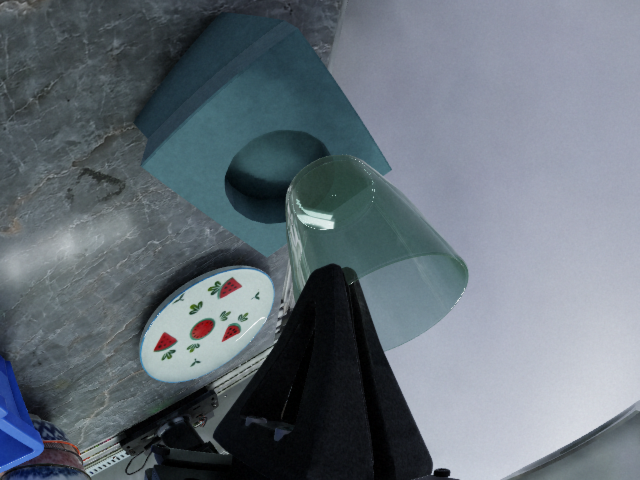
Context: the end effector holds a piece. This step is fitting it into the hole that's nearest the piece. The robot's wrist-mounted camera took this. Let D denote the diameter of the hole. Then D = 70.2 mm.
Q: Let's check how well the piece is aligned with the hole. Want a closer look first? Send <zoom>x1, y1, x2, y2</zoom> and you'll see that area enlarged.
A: <zoom>180, 60, 510, 390</zoom>
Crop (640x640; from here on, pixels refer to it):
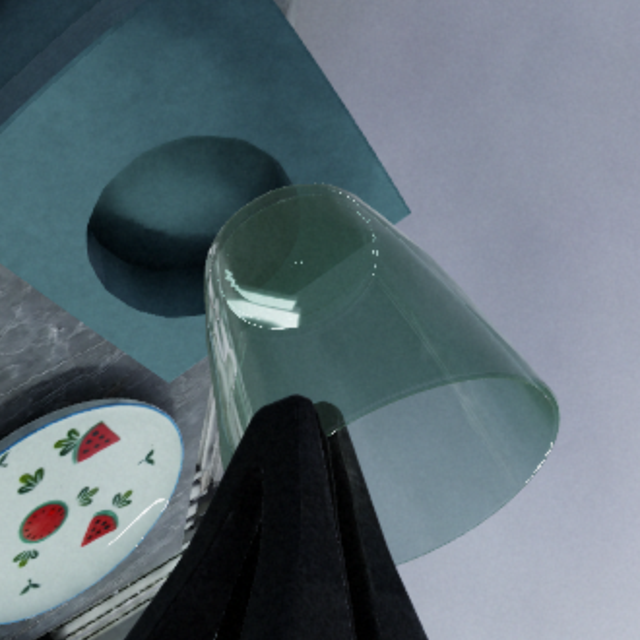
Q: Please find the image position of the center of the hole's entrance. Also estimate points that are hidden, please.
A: (196, 234)
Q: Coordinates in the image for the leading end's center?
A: (293, 259)
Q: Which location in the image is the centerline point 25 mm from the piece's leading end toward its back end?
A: (318, 309)
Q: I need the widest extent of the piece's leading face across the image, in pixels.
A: 181
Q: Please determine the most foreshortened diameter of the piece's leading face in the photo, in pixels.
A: 136
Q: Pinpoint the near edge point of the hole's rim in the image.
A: (151, 147)
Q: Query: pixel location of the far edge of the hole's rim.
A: (233, 305)
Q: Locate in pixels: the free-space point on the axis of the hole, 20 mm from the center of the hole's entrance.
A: (210, 272)
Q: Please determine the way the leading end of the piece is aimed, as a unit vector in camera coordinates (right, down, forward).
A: [-0.27, -0.69, 0.67]
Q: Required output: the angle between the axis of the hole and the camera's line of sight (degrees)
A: 36
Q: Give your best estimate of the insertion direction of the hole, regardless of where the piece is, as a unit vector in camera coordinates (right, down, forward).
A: [-0.29, -0.69, 0.66]
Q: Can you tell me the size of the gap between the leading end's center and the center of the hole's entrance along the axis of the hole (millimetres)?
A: 10.8
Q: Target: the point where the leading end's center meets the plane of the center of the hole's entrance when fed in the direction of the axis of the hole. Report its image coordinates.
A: (283, 241)
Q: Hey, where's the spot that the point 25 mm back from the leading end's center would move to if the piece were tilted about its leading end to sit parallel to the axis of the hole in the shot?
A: (320, 309)
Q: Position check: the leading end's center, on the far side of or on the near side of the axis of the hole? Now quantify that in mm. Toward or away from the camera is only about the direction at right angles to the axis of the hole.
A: 17.7 mm to the far side
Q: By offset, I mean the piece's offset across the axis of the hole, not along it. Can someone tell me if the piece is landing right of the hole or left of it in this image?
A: It's landing right of it.
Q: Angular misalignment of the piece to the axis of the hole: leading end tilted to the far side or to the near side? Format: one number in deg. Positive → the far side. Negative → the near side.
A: +1
